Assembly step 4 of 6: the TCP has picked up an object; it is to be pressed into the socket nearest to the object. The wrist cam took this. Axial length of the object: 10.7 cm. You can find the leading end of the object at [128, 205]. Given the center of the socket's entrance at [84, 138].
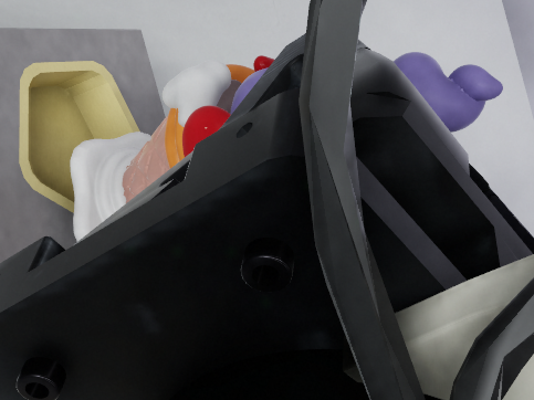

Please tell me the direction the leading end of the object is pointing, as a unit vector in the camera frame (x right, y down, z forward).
[-0.74, 0.38, 0.56]
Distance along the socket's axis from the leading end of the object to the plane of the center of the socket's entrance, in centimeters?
0.88 cm
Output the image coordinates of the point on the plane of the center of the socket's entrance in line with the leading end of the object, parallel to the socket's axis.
[104, 212]
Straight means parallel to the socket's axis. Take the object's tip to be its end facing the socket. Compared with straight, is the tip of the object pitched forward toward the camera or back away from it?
The tip is pitched back away from the camera.
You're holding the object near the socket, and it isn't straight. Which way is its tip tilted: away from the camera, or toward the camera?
away
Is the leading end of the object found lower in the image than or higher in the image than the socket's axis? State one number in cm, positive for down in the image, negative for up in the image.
2.14
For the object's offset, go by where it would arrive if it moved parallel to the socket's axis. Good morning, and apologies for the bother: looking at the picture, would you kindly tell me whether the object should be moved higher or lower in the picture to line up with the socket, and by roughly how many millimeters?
Higher, by 21.4 mm
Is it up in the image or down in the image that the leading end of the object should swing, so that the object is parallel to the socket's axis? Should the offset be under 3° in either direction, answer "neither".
up
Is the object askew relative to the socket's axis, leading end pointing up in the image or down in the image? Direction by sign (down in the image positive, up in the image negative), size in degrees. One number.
5
